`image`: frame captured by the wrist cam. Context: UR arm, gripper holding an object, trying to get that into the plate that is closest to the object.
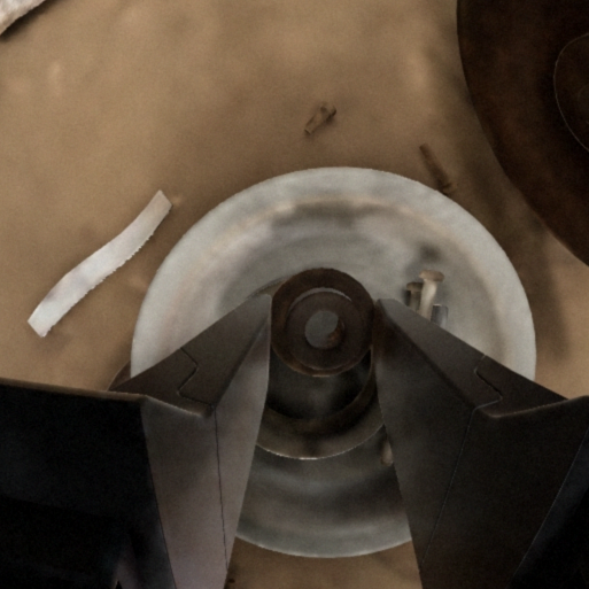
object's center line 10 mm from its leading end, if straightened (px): (323, 326)
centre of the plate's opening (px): (341, 383)
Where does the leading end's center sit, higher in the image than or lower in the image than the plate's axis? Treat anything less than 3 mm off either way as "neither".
higher
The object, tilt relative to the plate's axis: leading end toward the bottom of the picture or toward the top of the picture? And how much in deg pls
0 degrees
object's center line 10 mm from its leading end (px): (323, 327)
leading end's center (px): (320, 319)
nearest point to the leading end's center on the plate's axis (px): (341, 385)
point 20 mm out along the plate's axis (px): (351, 411)
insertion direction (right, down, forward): [0.01, 0.00, 1.00]
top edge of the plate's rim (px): (342, 181)
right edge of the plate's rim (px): (525, 373)
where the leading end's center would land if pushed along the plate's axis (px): (320, 318)
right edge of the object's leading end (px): (373, 318)
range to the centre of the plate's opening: 12.7 cm
